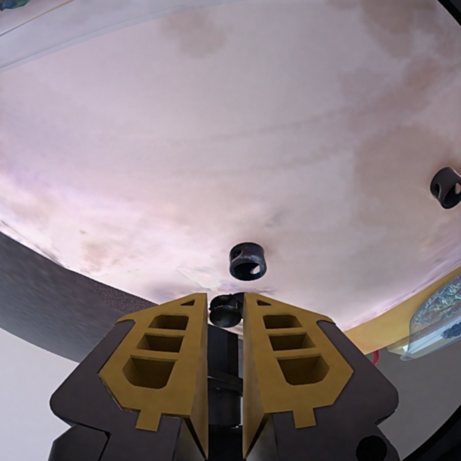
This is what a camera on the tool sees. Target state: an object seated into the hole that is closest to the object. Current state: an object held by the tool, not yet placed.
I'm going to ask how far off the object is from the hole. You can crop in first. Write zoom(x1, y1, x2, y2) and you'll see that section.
zoom(190, 250, 300, 360)
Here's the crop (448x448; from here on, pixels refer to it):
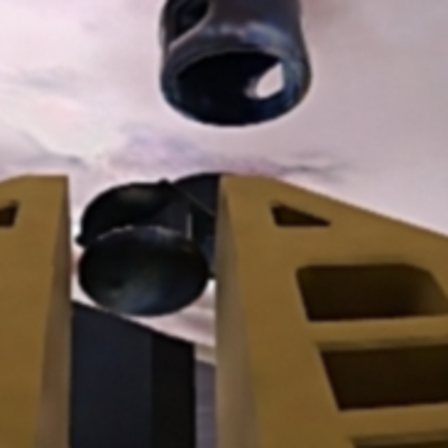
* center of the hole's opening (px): [236, 88]
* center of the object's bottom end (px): [143, 224]
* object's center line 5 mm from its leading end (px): [143, 260]
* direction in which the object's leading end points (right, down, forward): [-0.01, -0.49, 0.87]
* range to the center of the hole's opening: 10.4 cm
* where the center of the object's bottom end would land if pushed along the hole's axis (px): [145, 121]
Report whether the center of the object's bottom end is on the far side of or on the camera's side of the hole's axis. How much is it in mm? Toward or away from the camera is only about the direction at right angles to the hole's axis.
6.2 mm to the far side
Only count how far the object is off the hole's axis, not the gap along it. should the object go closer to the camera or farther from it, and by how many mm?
closer to the camera, 6.2 mm
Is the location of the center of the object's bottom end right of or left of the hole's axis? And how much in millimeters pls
9.9 mm left
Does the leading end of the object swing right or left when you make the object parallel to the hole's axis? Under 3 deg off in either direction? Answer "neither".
neither
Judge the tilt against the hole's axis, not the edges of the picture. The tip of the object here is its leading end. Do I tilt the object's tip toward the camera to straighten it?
Yes.
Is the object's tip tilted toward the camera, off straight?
No.
